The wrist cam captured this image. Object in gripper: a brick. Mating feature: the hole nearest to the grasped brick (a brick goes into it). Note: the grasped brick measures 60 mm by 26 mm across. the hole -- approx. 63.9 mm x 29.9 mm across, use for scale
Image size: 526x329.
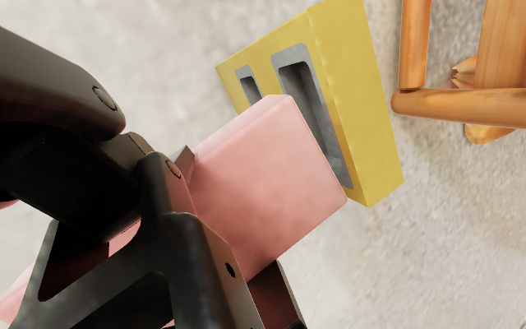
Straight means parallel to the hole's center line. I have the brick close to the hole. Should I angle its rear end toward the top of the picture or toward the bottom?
Top
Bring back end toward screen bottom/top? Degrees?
Toward screen top, 5°
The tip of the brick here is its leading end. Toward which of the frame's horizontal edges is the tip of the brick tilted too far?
Toward the top edge
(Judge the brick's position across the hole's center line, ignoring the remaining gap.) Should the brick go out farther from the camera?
Yes
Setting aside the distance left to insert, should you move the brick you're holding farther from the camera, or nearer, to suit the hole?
Farther
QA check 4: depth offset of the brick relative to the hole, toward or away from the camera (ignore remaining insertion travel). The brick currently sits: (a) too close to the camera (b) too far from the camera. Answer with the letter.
a
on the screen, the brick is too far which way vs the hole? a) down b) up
a
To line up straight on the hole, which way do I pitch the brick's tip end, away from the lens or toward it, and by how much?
Away from the lens, 8°
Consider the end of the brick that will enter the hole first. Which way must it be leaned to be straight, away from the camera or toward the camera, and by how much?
Away from the camera, 8°
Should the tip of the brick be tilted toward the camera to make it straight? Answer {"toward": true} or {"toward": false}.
{"toward": false}
